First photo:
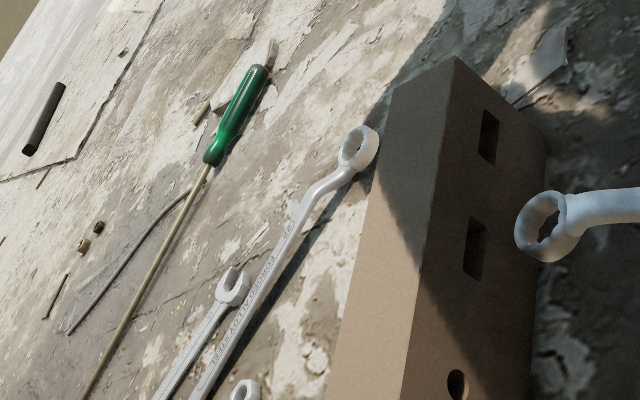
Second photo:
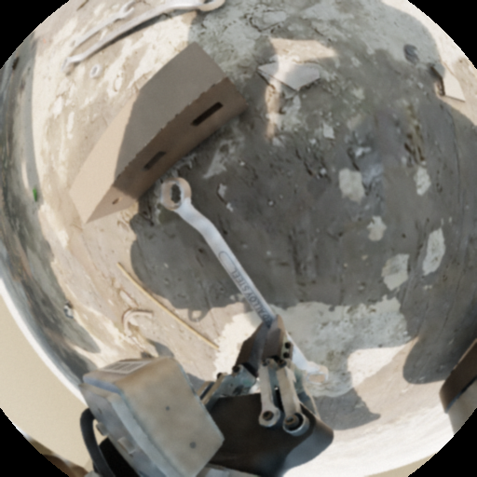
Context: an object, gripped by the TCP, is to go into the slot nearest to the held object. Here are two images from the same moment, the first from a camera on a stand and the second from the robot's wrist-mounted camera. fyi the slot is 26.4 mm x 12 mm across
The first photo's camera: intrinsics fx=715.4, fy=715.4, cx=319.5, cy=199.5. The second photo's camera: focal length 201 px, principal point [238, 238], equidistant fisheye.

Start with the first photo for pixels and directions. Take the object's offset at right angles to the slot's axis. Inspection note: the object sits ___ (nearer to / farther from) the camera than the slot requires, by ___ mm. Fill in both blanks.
Farther from, 2 mm
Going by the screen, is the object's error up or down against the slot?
The error is down on the screen.
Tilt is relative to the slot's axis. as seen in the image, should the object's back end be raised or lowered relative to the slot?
it should be lowered.
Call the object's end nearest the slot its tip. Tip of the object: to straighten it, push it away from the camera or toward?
Toward
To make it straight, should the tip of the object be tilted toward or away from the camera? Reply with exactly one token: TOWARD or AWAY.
TOWARD
